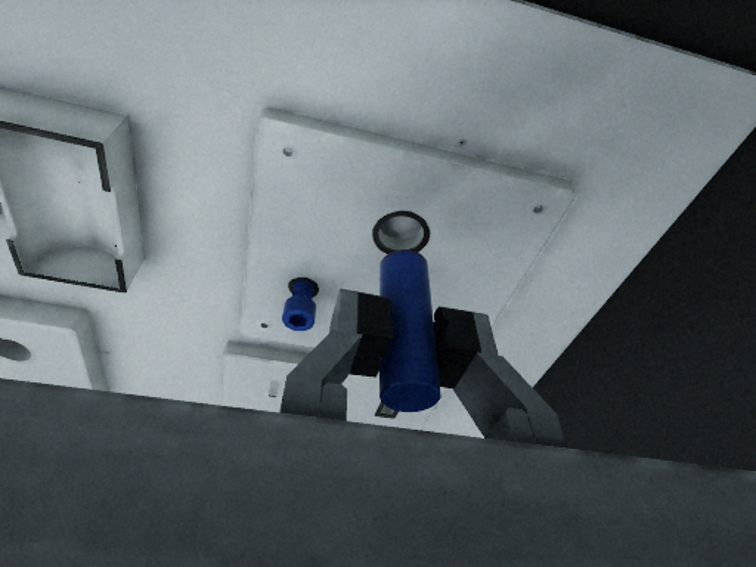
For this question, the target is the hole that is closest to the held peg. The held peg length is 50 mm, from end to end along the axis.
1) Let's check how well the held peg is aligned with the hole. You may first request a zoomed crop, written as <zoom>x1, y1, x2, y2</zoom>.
<zoom>220, 110, 560, 450</zoom>
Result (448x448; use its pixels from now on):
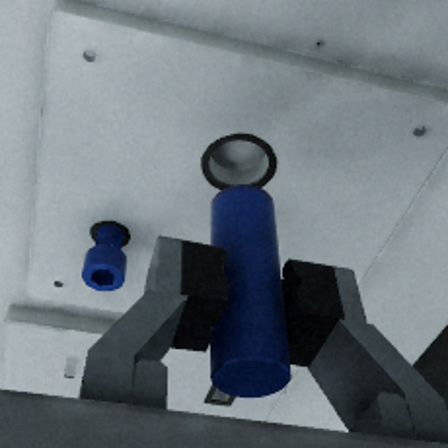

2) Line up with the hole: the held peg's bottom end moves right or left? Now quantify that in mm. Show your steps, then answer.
Leading end at [242, 206], hole at [238, 164]
Gap along the axis ≈ 23.4 mm
Pushed straight in, it lands at [239, 150]
Its miss has a component of 1.5 px right
Scale that way ≈ 3.52 px/mm
Offset = 1.5 / 3.52 = 0.4 mm
=> Left, 0.4 mm

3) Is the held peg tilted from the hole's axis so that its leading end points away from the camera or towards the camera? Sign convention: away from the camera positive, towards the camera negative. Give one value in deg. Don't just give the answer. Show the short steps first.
If it were straight, the held peg would be seen about 42° from end-on
It's seen about 45° from end-on
Its rear end leans 45 - 42 = 3° away from the camera, so its leading end points towards the camera
=> -3

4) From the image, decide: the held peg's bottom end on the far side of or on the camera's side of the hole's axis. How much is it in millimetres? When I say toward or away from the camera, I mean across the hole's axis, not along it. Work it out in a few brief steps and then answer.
Leading end at [242, 206], hole at [238, 164]
Gap along the axis ≈ 23.4 mm
Pushed straight in, it lands at [239, 150]
Its miss has a component of 13.8 px towards the camera
Scale that way ≈ 2.79 px/mm
Offset = 13.8 / 2.79 = 4.9 mm
=> Camera's side, 4.9 mm
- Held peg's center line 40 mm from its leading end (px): [248, 339]
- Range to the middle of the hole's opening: 18.1 cm
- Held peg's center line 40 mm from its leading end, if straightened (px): [248, 333]
